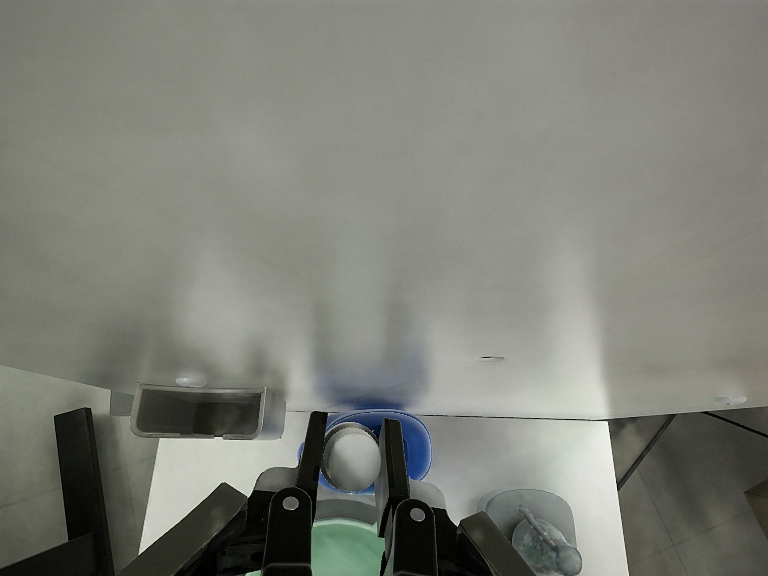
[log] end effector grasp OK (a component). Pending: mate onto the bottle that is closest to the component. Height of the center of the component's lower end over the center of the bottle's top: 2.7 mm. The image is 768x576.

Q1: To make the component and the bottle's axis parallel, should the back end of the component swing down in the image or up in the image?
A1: up
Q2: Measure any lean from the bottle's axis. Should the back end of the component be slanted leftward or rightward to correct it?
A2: It should be slanted leftward.
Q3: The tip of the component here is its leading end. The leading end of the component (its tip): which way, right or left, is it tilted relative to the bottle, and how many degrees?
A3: Left, 4°
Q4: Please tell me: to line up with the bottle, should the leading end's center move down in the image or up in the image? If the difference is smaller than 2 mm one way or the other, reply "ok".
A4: ok
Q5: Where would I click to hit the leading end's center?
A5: (348, 454)
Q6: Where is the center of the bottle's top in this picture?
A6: (384, 453)
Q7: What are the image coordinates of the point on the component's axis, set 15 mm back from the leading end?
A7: (352, 458)
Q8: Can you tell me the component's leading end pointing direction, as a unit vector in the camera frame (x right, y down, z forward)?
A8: [-0.16, 0.27, 0.95]
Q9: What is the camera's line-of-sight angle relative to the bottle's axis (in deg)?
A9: 6
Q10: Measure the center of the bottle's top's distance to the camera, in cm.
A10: 19.5 cm
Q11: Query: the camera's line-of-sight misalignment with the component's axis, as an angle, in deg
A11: 7
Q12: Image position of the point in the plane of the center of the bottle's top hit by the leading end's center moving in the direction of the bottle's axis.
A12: (348, 454)
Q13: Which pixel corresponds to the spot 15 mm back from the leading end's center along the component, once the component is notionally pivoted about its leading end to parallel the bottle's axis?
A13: (349, 455)
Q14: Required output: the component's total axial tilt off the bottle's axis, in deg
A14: 5
